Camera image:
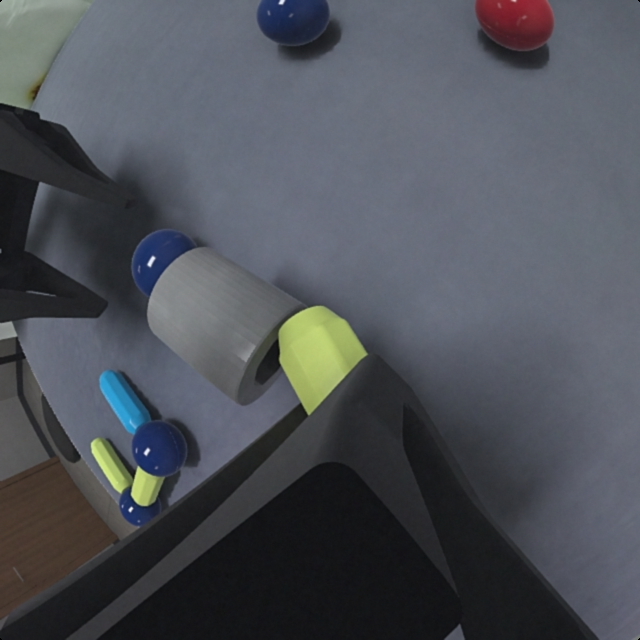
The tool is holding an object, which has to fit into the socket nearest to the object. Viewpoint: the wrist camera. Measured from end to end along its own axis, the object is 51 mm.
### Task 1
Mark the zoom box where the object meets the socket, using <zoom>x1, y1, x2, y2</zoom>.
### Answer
<zoom>200, 160, 490, 450</zoom>
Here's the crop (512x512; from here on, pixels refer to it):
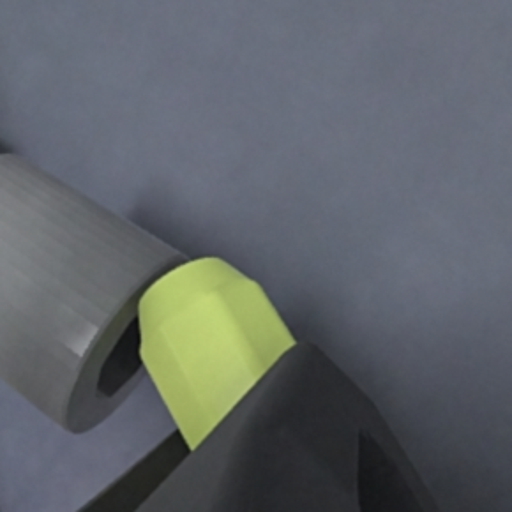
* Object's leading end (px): (181,286)
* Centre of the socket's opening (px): (134,349)
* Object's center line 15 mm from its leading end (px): (234,377)
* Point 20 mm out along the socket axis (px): (238,419)
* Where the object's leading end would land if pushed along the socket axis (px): (159,272)

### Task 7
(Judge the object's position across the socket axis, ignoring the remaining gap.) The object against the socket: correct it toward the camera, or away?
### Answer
away

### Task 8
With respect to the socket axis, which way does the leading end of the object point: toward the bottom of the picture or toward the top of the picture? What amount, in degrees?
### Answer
Up, 26.0°

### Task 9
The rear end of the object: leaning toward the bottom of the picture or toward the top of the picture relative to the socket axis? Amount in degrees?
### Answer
Down, 26.0°

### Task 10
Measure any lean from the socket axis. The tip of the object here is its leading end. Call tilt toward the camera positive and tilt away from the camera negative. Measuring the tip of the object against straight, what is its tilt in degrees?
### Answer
-6.9°

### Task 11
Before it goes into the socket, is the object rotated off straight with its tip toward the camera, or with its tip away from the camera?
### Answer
It's rotated with its tip away from the camera.
